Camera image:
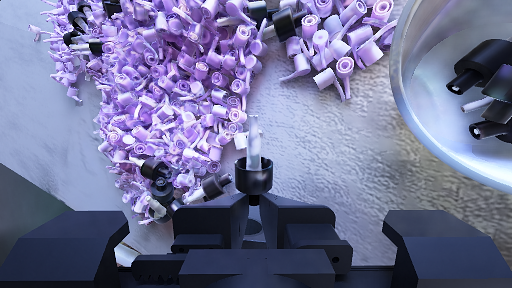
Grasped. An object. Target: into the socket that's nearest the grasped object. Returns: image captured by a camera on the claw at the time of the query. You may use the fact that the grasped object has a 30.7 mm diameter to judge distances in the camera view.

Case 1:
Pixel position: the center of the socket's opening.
(245, 225)
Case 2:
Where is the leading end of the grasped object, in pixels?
(254, 201)
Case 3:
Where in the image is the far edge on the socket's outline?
(246, 218)
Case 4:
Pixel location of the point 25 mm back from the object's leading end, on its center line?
(253, 174)
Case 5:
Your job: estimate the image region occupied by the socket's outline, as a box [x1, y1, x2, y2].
[229, 217, 262, 234]
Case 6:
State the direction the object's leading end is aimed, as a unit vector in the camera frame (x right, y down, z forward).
[0.00, 0.96, 0.29]
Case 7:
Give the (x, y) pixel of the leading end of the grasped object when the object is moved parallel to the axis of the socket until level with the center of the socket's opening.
(250, 235)
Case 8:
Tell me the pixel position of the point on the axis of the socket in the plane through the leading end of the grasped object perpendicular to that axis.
(249, 194)
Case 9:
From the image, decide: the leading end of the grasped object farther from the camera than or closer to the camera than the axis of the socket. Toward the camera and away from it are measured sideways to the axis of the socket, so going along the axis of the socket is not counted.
closer
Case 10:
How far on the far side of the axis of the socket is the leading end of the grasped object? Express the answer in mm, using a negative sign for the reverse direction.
-16.2
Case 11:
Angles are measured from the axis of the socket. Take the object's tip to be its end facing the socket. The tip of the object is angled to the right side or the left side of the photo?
It is angled to the right side.
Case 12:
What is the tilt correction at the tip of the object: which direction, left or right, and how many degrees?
Left, 6°
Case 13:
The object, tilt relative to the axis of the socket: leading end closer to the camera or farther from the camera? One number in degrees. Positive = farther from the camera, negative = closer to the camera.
14
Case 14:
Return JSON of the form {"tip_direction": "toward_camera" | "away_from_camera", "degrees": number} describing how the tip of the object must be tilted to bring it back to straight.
{"tip_direction": "toward_camera", "degrees": 14}
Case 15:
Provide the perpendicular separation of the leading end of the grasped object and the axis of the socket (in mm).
16.9
